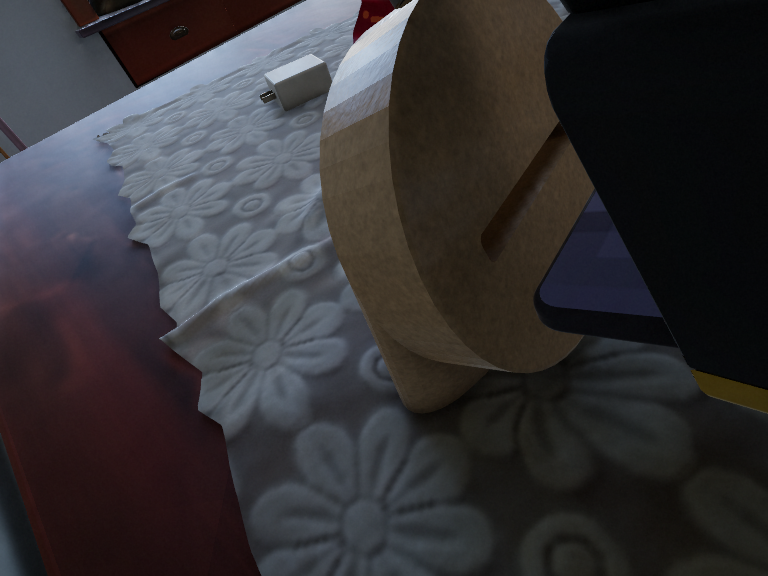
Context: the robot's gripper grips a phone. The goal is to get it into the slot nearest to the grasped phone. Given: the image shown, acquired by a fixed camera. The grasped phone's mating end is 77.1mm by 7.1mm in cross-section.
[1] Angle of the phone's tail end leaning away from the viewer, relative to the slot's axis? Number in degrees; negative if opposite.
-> +1.9
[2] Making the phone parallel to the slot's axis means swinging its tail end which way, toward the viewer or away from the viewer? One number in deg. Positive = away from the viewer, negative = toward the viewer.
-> -1.9
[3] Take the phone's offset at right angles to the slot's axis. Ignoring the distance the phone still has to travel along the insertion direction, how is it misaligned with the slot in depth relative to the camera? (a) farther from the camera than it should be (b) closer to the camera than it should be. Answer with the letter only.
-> b
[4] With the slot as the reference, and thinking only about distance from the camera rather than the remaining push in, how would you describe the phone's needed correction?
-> Further from the camera
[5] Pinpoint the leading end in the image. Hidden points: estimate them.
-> (580, 219)
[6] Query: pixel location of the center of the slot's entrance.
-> (535, 176)
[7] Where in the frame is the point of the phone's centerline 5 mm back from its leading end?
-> (600, 218)
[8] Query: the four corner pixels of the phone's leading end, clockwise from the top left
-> (617, 142), (621, 161), (533, 318), (525, 298)
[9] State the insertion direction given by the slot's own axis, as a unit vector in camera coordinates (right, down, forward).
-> [-0.65, 0.02, 0.76]
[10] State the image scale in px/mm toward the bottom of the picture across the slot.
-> 3.0
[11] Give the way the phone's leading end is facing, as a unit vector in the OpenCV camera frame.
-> [-0.69, -0.07, 0.72]
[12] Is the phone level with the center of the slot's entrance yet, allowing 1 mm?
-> no
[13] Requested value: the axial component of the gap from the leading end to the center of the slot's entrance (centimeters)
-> 2.35
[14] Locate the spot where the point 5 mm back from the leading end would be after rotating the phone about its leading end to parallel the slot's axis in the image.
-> (599, 216)
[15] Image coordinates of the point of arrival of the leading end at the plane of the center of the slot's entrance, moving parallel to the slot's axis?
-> (506, 229)
